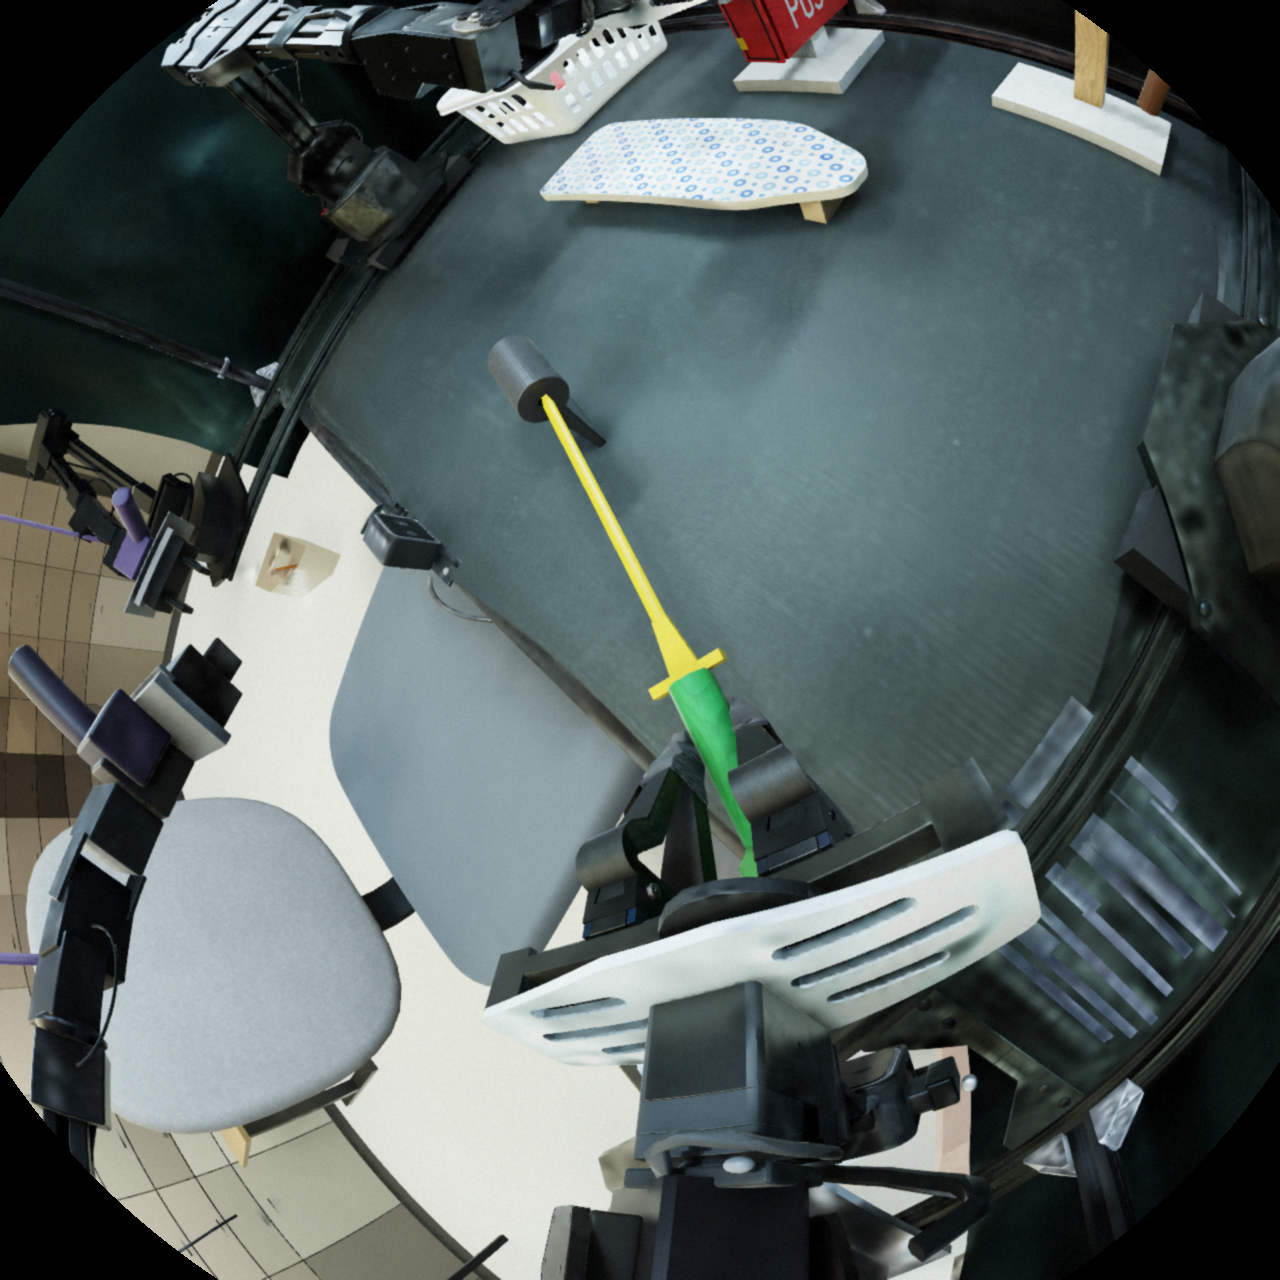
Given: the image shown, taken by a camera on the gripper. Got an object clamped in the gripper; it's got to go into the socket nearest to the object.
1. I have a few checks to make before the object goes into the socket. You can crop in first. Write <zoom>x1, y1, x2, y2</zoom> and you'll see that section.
<zoom>480, 340, 580, 440</zoom>
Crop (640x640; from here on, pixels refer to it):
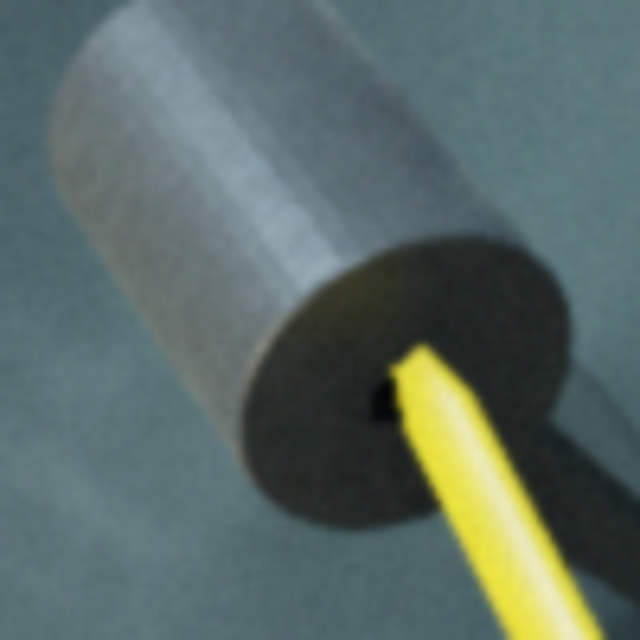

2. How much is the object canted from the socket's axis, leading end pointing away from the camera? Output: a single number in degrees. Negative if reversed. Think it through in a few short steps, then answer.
If it were straight, the object would be seen about 42° from end-on
It's seen about 45° from end-on
Its tail end leans 45 - 42 = 3° away from the camera, so its leading end points towards the camera
Answer: -3

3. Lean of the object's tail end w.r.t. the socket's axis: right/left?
Left

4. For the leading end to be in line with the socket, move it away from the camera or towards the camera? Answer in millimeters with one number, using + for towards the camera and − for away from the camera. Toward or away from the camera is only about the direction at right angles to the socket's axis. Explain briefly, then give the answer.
Leading end at (409, 358), socket at (409, 387)
Gap along the axis ≈ 4.1 mm
Pushed straight in, it lands at (390, 333)
Its miss has a component of 54.6 px towards the camera
Scale that way ≈ 8.38 px/mm
Offset = 54.6 / 8.38 = 6.5 mm
Answer: -6.5
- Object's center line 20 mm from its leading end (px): (488, 507)
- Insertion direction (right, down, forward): [-0.50, -0.80, 0.34]
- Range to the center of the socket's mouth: 30.3 cm
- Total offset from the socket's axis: 6.7 mm
